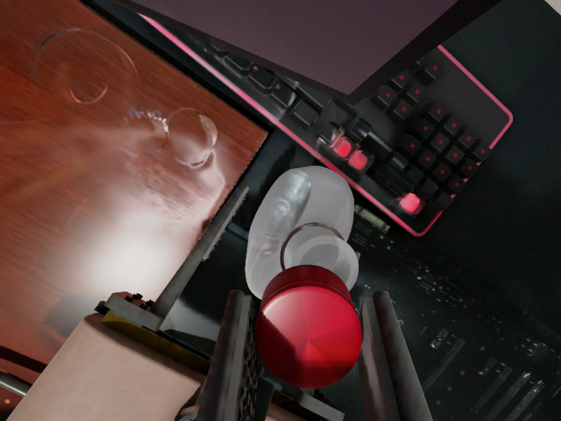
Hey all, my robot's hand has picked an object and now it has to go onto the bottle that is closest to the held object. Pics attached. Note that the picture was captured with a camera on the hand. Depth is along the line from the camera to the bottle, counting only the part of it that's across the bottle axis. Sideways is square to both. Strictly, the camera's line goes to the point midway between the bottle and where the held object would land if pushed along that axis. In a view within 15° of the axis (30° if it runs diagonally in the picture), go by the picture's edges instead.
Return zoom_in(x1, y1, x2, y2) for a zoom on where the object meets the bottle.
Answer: zoom_in(200, 201, 420, 421)
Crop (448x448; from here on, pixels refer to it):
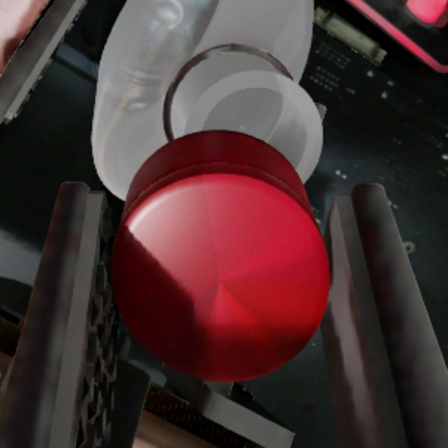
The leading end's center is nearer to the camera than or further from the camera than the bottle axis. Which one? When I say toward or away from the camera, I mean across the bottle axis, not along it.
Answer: further
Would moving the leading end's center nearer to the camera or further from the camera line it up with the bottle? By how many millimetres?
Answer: 5 mm nearer
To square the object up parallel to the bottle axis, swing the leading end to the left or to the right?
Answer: left
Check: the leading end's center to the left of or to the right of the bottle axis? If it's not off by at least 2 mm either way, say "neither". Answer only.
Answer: left
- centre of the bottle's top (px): (254, 140)
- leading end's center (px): (217, 220)
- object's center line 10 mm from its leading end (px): (218, 251)
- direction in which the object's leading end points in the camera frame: [0.07, -0.12, 0.99]
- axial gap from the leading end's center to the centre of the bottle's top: 8 mm
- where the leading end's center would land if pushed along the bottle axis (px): (208, 199)
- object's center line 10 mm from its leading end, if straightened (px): (230, 251)
